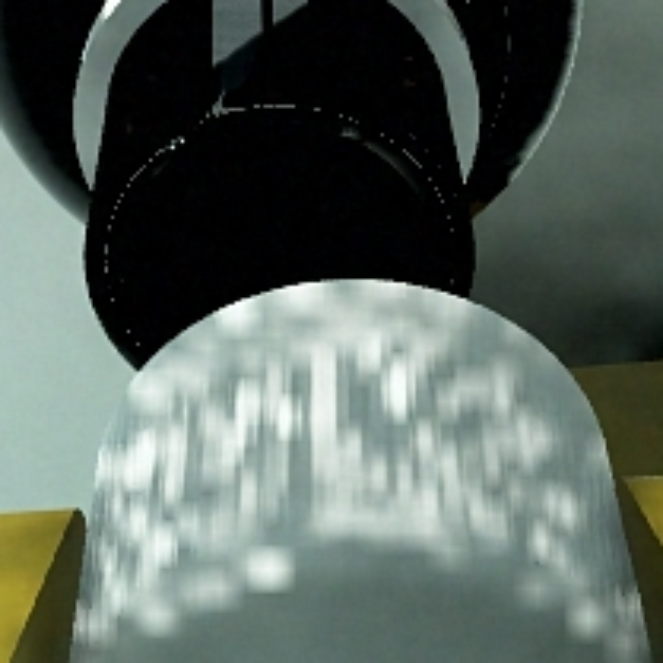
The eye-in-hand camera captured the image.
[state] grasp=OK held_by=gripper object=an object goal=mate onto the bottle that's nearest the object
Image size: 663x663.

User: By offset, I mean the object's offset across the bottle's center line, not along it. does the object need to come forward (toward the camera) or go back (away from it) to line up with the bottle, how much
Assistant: forward, 5.9 mm
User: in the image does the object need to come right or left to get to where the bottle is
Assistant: left
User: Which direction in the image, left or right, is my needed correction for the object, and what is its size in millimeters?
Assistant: Left, 3.5 mm
